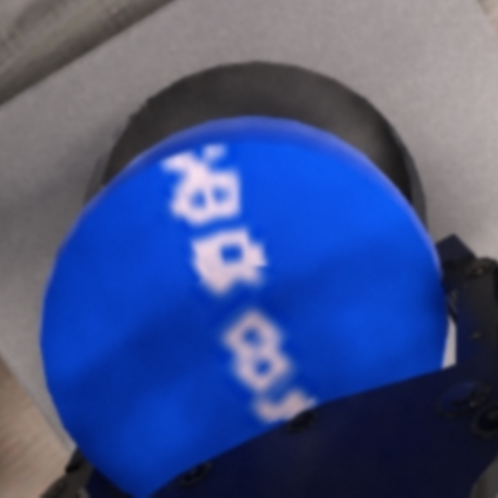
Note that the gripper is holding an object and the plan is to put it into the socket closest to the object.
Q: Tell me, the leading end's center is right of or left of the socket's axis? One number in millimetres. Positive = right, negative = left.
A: -0.5
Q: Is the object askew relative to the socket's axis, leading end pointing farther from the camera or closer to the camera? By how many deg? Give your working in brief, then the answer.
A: Leading end at (251, 287)
30 mm back along its center line: (248, 352)
If it were straight, that would be at (248, 346)
The difference has a component of 6.1 px farther from the camera
At about 5.64 px/mm, that's 6.1 / 5.64 = 1.1 mm
Its tail end leans asin(1.1 / 30) = 2° that way, so its leading end points closer to the camera
=> 2° closer
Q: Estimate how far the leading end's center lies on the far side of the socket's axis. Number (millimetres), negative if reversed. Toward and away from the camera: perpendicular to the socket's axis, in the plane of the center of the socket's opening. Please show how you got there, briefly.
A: Leading end at (251, 287), socket at (257, 235)
Gap along the axis ≈ 11.6 mm
Pushed straight in, it lands at (252, 270)
Its miss has a component of 35.4 px farther from the camera
Scale that way ≈ 4.35 px/mm
Offset = 35.4 / 4.35 = 8.1 mm
=> 8.1
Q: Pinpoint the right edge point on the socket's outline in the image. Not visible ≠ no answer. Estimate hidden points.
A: (428, 241)
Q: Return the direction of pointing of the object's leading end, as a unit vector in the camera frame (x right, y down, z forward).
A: [-0.08, -0.12, 0.99]
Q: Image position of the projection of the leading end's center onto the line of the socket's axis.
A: (256, 249)
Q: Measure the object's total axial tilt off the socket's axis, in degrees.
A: 2
